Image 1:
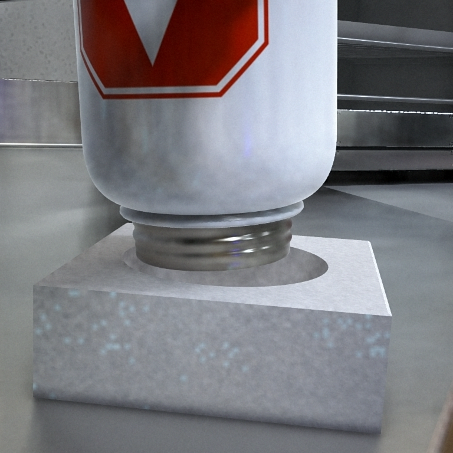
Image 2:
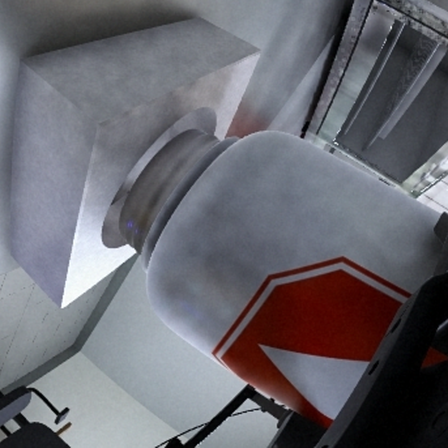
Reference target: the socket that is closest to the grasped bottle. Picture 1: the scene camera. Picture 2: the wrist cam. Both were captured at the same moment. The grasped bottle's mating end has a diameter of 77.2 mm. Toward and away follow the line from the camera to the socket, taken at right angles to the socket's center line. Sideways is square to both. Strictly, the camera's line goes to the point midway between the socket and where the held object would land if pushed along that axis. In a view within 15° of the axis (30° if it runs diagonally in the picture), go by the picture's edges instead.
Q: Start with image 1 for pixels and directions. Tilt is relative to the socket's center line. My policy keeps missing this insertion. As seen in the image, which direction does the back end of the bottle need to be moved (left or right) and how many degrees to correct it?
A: Right, 4.3 degrees
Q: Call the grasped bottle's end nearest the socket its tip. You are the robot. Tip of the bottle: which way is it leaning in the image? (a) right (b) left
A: a
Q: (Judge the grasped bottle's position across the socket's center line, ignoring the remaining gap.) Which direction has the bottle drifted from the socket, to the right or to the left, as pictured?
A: It has drifted to the left.
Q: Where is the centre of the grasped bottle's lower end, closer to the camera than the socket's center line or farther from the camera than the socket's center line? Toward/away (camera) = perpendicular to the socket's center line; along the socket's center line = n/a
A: Closer
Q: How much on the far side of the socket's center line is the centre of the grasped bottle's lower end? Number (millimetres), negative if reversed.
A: -5.5
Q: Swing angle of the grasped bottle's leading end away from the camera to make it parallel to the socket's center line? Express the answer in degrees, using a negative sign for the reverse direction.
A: -0.4
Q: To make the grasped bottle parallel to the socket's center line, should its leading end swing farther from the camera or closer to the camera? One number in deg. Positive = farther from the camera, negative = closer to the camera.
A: -0.4
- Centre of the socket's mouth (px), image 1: [225, 258]
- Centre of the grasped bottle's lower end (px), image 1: [213, 252]
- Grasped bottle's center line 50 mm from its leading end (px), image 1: [209, 116]
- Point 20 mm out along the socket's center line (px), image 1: [228, 207]
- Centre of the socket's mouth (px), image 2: [164, 181]
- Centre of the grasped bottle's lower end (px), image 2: [164, 186]
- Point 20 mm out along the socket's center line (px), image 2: [199, 207]
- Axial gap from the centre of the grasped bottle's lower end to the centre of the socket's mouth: 3.7 mm
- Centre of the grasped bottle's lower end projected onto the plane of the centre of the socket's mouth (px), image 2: [158, 181]
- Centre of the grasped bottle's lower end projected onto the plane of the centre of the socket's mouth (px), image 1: [212, 261]
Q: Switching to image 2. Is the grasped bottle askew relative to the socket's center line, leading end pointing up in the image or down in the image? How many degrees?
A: Down, 2.3 deg
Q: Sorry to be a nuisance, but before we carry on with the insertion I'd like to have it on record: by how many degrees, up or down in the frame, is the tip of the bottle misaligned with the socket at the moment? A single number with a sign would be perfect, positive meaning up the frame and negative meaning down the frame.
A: -2.3°
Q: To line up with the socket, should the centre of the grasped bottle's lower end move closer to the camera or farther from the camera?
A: Farther
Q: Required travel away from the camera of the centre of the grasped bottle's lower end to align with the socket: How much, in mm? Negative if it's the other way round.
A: 7.2
